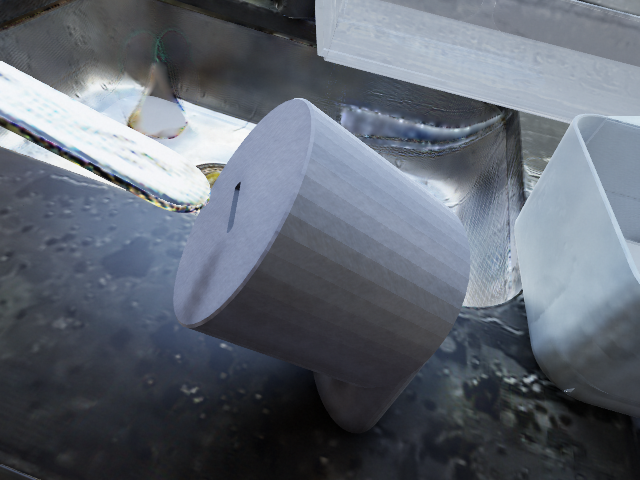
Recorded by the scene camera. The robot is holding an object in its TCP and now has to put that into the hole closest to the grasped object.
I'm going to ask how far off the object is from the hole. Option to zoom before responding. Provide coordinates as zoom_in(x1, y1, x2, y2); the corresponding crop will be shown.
zoom_in(0, 30, 340, 370)
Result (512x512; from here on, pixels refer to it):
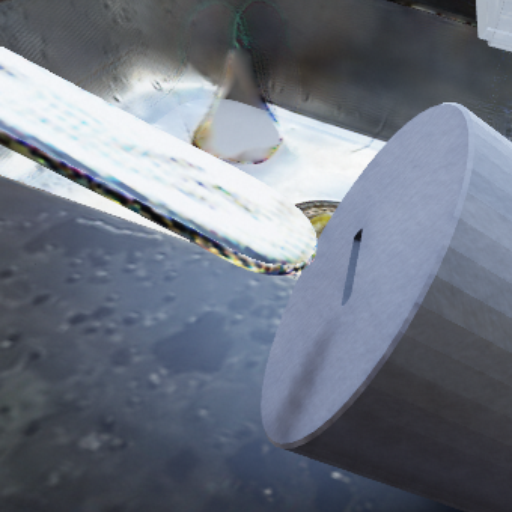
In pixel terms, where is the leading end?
(315, 256)
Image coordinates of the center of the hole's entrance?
(352, 265)
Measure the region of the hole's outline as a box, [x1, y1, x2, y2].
[341, 228, 362, 305]
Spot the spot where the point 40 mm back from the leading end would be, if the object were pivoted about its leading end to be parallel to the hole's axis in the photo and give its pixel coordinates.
(59, 122)
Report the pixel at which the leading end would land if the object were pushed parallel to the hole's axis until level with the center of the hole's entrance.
(354, 277)
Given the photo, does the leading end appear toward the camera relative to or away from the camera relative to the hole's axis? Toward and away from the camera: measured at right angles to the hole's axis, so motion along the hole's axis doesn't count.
Toward
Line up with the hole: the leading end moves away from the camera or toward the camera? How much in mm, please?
Away, 4.6 mm
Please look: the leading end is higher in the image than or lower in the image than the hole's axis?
Lower
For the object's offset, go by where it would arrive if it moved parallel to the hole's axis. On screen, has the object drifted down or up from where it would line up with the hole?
Down
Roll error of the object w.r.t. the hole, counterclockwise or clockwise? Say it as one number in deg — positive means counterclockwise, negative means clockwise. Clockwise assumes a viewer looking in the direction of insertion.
-1
